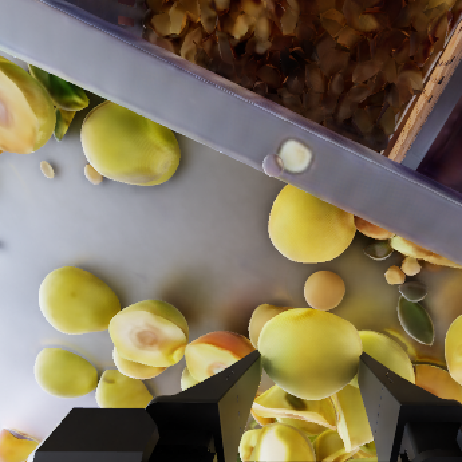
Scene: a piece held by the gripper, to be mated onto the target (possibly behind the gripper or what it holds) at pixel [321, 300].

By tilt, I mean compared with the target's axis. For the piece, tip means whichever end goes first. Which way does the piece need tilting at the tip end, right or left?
Right
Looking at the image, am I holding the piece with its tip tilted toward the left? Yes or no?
Yes
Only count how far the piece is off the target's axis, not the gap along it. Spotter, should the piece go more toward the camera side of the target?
Yes
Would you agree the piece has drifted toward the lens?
No
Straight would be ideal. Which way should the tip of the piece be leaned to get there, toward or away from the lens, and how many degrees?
Toward the lens, 10°
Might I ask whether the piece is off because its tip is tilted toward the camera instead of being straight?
No
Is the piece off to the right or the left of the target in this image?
The right
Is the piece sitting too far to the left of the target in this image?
No
